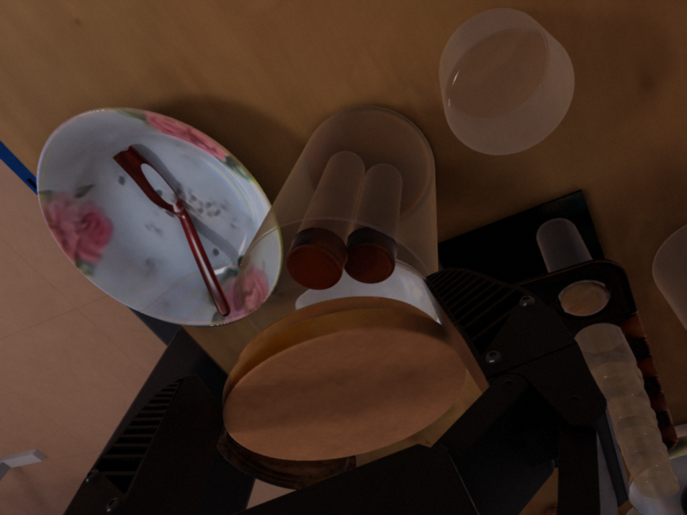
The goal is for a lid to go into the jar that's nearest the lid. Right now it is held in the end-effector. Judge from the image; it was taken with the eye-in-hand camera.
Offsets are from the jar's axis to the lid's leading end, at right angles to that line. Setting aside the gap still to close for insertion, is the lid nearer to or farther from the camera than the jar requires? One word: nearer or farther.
farther

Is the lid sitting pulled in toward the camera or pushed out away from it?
Pushed out away from the camera, 9.0 mm.

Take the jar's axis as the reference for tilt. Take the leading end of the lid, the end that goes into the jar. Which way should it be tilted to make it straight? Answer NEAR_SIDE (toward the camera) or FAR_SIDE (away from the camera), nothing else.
FAR_SIDE

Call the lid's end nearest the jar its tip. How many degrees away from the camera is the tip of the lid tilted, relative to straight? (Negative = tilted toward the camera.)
-4°

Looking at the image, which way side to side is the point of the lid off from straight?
Left

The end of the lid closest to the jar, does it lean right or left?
It leans left.

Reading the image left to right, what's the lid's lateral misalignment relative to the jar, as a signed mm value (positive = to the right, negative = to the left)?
+8.6 mm

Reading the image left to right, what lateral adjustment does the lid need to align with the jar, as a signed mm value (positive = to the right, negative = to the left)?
-8.6 mm
